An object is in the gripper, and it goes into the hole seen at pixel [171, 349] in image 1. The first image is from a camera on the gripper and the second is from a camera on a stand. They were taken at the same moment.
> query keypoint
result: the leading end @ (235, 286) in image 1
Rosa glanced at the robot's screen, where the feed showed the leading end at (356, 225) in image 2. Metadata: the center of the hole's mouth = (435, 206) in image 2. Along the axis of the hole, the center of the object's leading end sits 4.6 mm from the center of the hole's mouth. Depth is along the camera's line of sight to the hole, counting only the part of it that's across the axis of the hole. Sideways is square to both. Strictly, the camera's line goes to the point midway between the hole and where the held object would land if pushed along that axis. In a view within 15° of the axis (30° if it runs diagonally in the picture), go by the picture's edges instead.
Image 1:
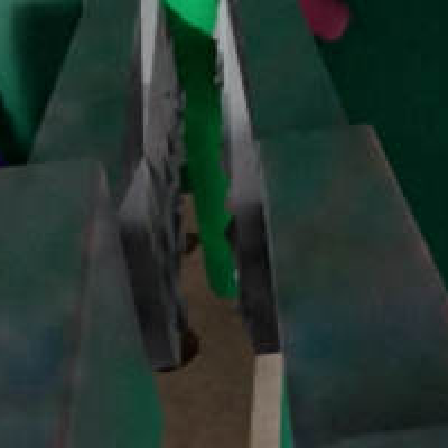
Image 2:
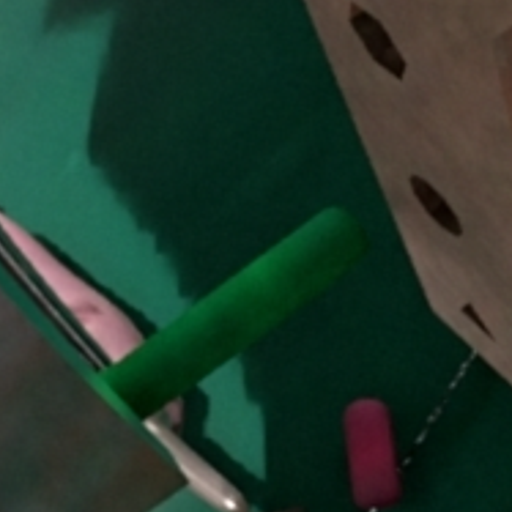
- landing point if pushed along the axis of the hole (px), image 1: (238, 312)

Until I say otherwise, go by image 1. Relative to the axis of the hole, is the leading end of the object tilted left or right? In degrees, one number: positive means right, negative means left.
+0.8

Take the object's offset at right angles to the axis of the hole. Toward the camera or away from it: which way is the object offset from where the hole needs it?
Away

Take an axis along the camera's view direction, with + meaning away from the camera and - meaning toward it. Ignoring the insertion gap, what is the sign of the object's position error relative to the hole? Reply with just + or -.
+
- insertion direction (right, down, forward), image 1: [0.07, 0.84, 0.53]
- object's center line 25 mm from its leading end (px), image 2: (138, 385)
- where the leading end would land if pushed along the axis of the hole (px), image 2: (394, 195)
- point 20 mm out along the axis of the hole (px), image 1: (146, 223)

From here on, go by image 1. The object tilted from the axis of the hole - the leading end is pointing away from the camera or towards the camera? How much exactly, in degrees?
away, 1.2 degrees
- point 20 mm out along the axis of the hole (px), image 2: (247, 352)
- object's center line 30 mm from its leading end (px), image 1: (204, 83)
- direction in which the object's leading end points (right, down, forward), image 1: [0.08, 0.83, 0.55]
